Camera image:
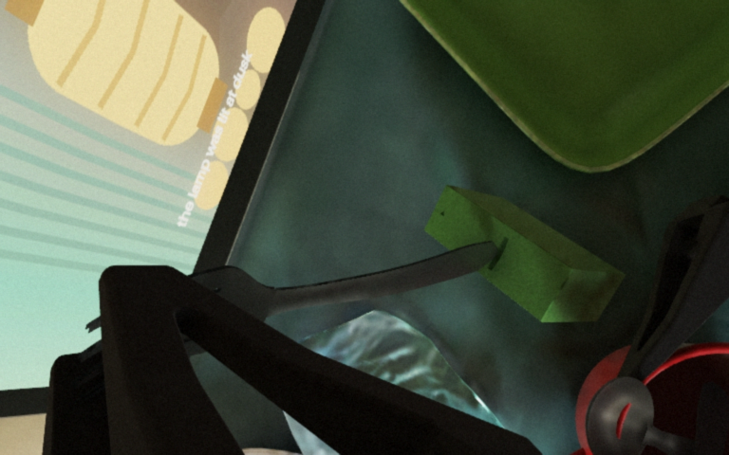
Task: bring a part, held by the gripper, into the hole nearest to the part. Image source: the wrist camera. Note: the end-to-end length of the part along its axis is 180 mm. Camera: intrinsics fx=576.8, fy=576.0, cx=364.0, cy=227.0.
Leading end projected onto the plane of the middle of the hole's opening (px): (499, 254)
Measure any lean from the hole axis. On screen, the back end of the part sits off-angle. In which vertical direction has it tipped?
Down
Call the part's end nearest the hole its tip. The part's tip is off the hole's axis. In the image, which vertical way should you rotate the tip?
Down
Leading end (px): (494, 254)
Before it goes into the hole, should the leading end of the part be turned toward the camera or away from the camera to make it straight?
toward
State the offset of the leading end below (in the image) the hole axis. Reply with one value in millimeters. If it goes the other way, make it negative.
0.2
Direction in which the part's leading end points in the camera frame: [0.61, -0.05, 0.79]
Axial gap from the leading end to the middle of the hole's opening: 3.3 mm
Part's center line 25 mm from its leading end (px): (467, 260)
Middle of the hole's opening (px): (498, 254)
